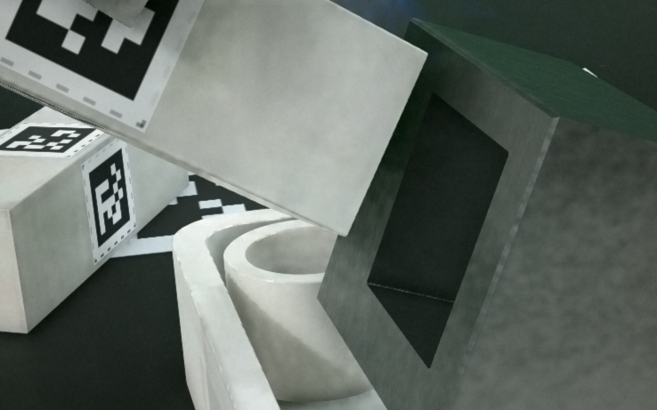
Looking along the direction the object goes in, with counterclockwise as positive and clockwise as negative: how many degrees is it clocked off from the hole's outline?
13.0°
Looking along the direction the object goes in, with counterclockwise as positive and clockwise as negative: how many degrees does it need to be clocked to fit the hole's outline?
-13.0°
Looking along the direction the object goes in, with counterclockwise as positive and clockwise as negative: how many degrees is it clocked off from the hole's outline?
13.0°
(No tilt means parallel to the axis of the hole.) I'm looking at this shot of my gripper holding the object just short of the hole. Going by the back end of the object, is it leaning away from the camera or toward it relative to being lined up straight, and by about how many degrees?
Toward the camera, 6.2°
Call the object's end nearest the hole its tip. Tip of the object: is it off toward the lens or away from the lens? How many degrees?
Away from the lens, 6.2°
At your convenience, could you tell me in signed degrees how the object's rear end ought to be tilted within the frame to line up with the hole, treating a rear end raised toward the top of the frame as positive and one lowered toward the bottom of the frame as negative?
-10.9°
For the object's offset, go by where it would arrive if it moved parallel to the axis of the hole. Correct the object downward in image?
Yes
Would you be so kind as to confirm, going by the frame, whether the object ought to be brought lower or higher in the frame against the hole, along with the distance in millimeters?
Lower, 10.0 mm
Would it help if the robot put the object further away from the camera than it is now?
No
